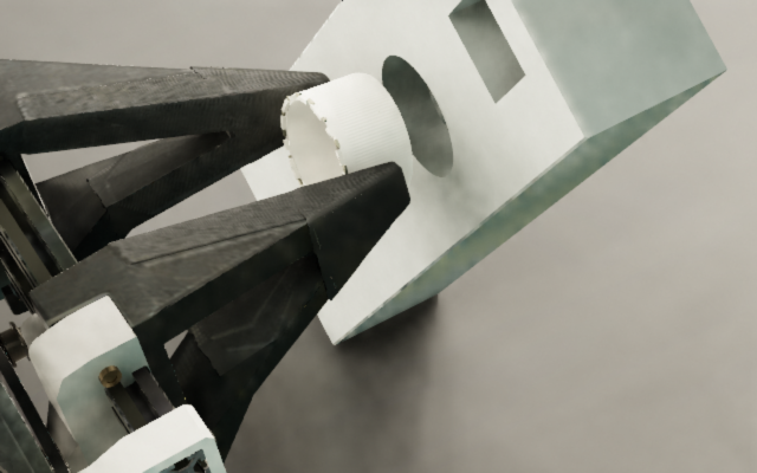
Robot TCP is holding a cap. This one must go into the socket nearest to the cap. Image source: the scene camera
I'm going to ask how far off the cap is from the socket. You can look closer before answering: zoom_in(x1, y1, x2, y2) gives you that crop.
zoom_in(250, 0, 480, 230)
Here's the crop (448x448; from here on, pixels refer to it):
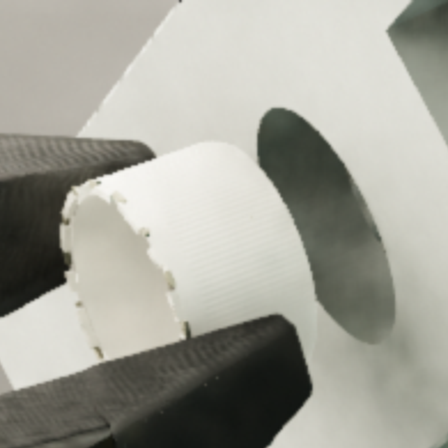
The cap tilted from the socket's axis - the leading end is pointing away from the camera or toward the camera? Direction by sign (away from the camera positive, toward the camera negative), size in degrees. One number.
4
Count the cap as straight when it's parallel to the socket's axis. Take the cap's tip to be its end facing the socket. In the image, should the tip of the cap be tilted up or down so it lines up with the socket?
up
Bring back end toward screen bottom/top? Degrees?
Toward screen bottom, 5°
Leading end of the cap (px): (257, 256)
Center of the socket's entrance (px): (325, 226)
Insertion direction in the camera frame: [0.85, -0.42, 0.32]
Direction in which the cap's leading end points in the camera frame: [0.86, -0.34, 0.38]
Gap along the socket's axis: 9.3 mm
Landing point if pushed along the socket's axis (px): (323, 224)
